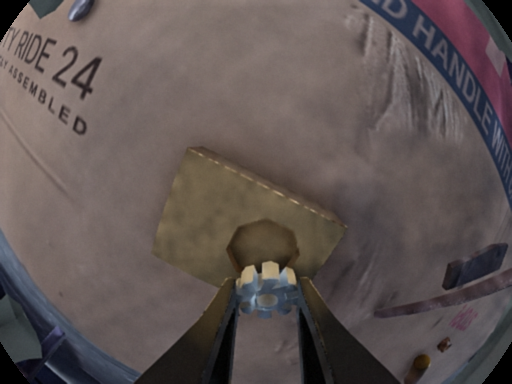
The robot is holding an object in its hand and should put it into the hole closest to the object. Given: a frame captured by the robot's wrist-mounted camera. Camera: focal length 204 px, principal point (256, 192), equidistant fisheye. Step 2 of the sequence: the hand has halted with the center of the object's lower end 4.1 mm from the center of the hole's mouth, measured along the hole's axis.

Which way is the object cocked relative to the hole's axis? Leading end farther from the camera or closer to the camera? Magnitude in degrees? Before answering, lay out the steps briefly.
If it were straight, the object would be seen about 39° from end-on
It's seen about 46° from end-on
Its back end leans 46 - 39 = 7° farther from the camera, so its leading end points closer to the camera
=> 7° closer

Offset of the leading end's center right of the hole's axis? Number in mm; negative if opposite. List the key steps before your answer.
Leading end at (267, 283), hole at (263, 252)
Gap along the axis ≈ 4.1 mm
Pushed straight in, it lands at (266, 279)
Its miss has a component of 3.5 px right
Scale that way ≈ 1.92 px/mm
Offset = 3.5 / 1.92 = 1.8 mm
=> 1.8

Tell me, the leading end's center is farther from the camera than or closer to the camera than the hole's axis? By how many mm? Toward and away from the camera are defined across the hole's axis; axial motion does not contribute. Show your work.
Leading end at (267, 283), hole at (263, 252)
Gap along the axis ≈ 4.1 mm
Pushed straight in, it lands at (266, 279)
Its miss has a component of 26.5 px farther from the camera
Scale that way ≈ 1.55 px/mm
Offset = 26.5 / 1.55 = 17.1 mm
=> 17.1 mm farther
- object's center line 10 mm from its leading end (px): (267, 298)
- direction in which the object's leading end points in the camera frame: [0.03, -0.34, 0.94]
